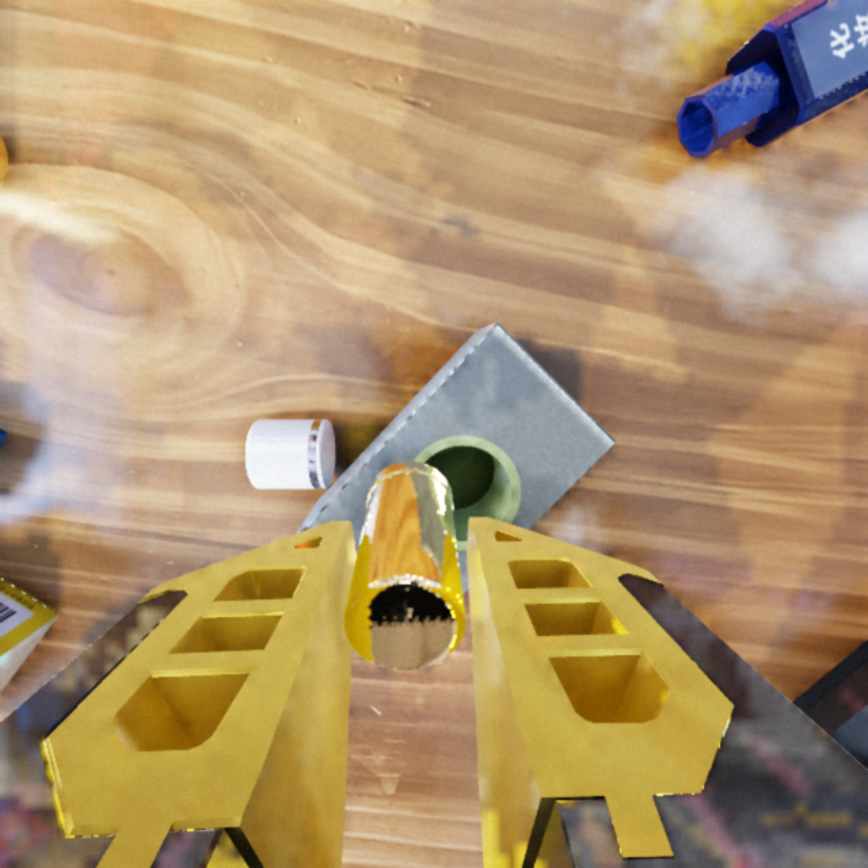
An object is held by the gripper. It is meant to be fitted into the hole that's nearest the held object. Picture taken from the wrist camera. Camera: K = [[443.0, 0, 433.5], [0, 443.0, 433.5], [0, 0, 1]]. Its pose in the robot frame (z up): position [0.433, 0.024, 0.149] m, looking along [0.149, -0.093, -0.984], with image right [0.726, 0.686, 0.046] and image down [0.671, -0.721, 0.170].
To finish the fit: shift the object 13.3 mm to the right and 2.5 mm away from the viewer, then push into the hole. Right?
Not yet. Swing the object's rear end 3° to the right and 13° toward the viewer, pivoting on its leading end. Then make that move, and push it straight in.

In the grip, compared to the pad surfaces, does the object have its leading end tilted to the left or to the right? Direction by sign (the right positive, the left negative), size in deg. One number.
0

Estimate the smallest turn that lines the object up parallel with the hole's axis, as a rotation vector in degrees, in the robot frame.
[-10, -9, 0]

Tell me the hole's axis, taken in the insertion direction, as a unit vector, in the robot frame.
[0.00, 0.00, -1.00]

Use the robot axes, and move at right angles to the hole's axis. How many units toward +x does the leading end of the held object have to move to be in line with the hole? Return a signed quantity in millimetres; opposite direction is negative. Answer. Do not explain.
10.0
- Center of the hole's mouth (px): (461, 494)
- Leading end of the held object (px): (410, 499)
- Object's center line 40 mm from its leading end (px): (406, 624)
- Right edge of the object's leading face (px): (452, 493)
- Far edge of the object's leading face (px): (417, 533)
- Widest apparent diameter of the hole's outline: 100 px
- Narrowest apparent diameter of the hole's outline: 95 px
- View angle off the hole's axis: 19°
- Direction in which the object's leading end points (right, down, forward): [-0.03, -0.39, 0.92]
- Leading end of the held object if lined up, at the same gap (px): (463, 499)
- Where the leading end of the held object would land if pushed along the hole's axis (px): (410, 493)
